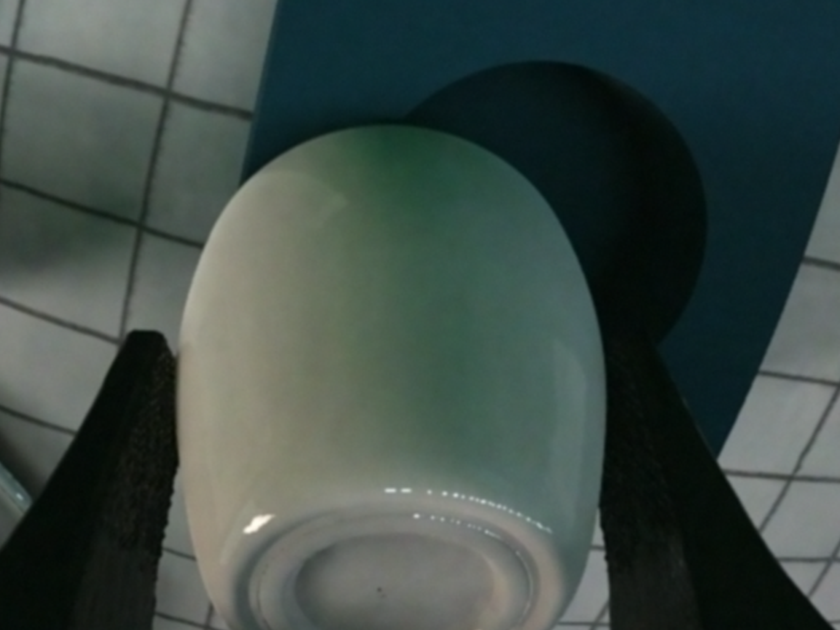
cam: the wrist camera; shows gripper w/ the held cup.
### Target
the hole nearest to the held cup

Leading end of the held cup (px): (384,306)
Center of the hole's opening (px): (531,252)
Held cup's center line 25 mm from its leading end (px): (387,376)
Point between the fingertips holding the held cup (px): (388,368)
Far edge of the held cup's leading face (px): (429,447)
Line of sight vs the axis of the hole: 24°
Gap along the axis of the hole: 2.9 mm
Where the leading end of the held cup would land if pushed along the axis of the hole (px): (384,300)
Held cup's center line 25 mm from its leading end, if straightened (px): (385,367)
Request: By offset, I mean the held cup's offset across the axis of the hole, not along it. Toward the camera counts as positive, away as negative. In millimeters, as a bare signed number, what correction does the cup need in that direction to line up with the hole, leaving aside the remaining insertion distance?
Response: 1.6
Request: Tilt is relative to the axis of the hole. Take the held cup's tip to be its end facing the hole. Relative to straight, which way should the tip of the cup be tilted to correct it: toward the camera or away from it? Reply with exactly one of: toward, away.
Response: away
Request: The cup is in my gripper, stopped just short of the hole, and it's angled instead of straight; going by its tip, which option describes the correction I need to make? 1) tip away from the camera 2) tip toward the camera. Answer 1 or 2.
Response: 1
